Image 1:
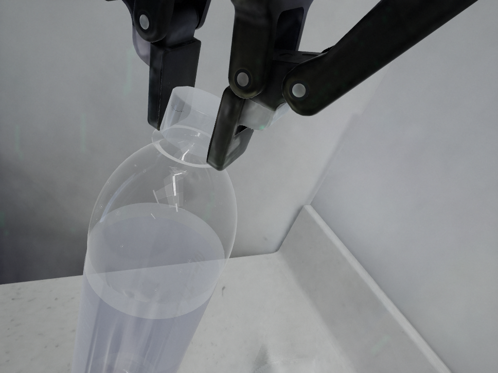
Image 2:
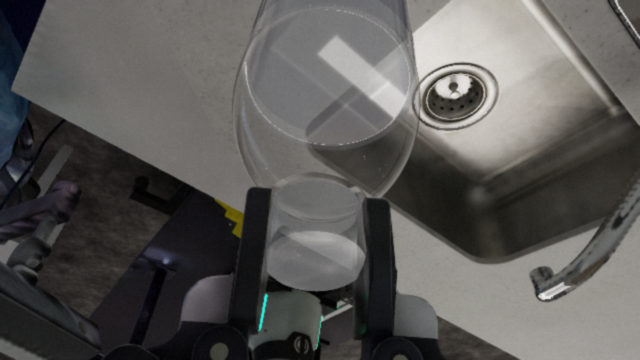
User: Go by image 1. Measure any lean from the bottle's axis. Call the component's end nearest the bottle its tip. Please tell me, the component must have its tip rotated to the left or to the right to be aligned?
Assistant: To the right.
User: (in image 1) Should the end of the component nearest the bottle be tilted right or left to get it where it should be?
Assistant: right
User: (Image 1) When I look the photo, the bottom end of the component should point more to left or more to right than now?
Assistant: right
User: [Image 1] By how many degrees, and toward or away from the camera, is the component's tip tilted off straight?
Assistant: 3 degrees, toward the camera.
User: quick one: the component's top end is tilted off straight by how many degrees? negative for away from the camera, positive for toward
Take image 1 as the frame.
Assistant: -3°
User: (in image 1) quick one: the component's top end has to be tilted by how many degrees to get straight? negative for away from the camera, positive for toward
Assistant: +3°
